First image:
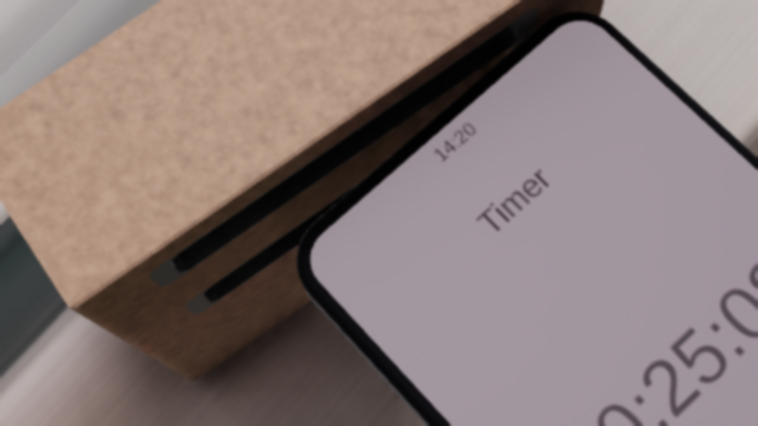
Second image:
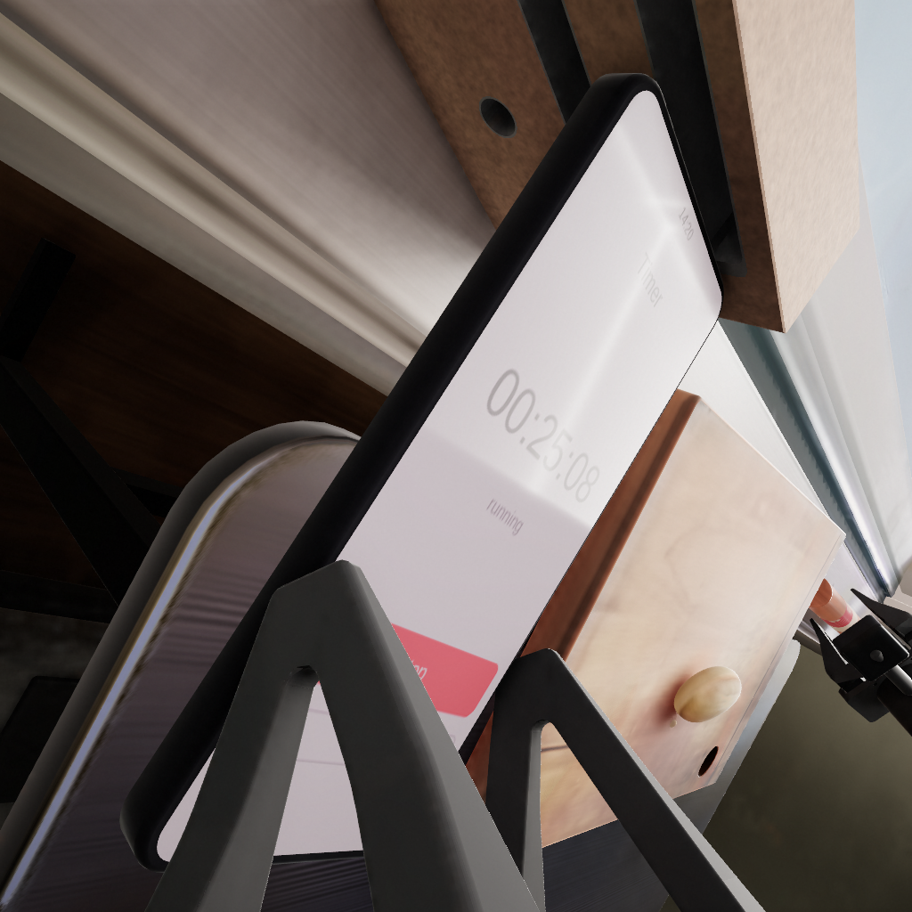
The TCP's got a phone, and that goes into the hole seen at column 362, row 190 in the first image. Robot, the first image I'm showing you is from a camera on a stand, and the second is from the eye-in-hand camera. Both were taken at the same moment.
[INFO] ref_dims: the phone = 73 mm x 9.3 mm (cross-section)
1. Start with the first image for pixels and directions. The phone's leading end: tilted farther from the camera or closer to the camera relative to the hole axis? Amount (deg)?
0 deg
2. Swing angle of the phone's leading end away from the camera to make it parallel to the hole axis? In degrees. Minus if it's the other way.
0
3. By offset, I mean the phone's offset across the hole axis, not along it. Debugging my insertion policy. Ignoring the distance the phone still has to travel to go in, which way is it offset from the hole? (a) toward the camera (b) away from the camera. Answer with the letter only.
a
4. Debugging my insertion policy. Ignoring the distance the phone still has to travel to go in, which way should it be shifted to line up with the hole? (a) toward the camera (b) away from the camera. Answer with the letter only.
b
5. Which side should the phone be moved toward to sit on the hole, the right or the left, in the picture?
left
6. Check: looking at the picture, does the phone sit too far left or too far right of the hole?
Too far right
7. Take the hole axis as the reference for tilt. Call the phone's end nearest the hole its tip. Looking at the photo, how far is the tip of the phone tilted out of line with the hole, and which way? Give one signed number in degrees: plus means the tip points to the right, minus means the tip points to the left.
-7°
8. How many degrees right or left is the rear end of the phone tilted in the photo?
7° right.
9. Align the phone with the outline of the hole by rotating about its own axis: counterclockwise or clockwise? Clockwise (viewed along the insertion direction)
counterclockwise
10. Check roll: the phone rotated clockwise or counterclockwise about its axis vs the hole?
clockwise
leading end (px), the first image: (430, 127)
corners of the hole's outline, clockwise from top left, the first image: (201, 293), (513, 75), (511, 95), (212, 303)
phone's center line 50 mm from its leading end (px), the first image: (632, 328)
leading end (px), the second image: (680, 197)
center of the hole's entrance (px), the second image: (582, 120)
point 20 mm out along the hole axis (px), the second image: (530, 183)
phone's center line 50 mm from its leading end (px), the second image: (560, 391)
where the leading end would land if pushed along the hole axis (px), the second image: (692, 181)
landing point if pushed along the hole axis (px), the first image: (415, 107)
